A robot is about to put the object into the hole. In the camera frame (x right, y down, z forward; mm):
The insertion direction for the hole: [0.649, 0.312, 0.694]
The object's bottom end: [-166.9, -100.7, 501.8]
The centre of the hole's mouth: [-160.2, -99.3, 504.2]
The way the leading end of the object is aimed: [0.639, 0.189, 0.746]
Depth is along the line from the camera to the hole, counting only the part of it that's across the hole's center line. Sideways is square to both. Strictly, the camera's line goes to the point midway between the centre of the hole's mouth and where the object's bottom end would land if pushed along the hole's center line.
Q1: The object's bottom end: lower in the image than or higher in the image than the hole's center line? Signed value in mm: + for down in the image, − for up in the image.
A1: 1.7
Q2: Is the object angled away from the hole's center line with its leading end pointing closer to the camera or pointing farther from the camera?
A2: Farther
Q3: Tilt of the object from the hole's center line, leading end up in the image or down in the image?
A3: Up
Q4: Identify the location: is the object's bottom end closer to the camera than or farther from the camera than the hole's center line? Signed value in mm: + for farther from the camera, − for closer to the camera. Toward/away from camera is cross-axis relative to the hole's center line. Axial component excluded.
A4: 2.8
